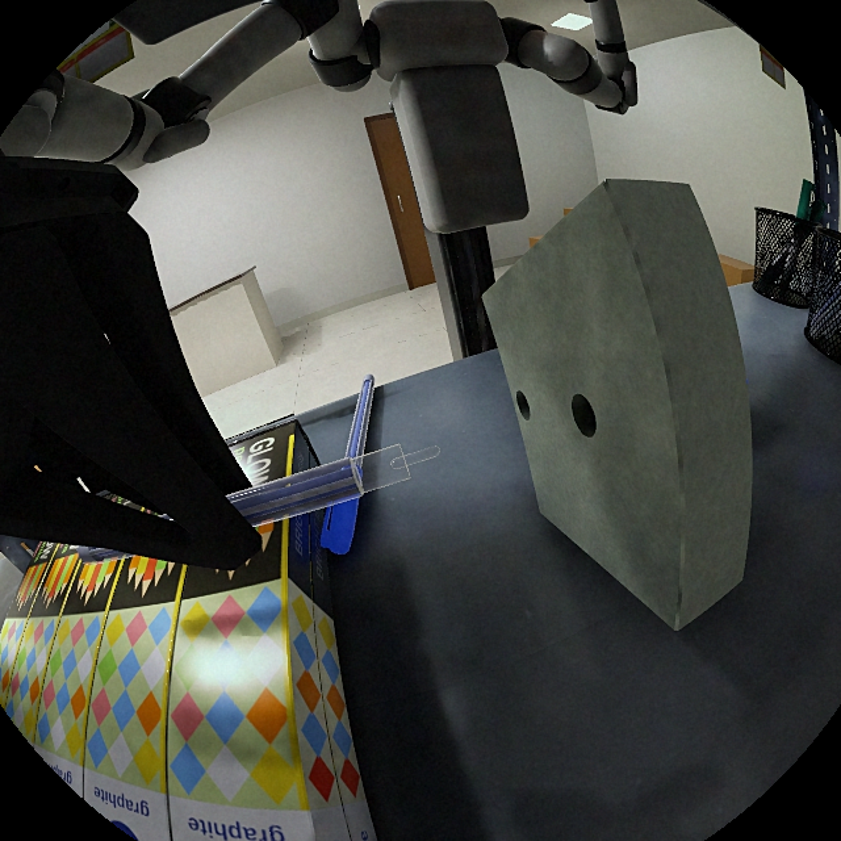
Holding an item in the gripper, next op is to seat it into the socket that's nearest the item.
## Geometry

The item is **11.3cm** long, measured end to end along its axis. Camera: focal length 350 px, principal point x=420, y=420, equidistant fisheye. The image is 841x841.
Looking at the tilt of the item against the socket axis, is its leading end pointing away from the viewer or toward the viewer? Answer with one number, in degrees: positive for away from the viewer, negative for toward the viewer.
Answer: 1
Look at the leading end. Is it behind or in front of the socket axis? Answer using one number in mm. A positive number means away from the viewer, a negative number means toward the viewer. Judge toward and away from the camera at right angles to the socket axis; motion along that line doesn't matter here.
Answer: 1.0
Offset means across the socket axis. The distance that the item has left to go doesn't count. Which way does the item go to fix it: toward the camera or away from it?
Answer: Toward the camera, 1.0 mm.
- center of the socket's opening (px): x=583, y=415
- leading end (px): x=439, y=449
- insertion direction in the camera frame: [0.95, -0.30, 0.05]
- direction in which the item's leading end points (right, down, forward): [0.95, -0.31, 0.06]
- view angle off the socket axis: 62 degrees
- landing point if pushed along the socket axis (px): x=577, y=403
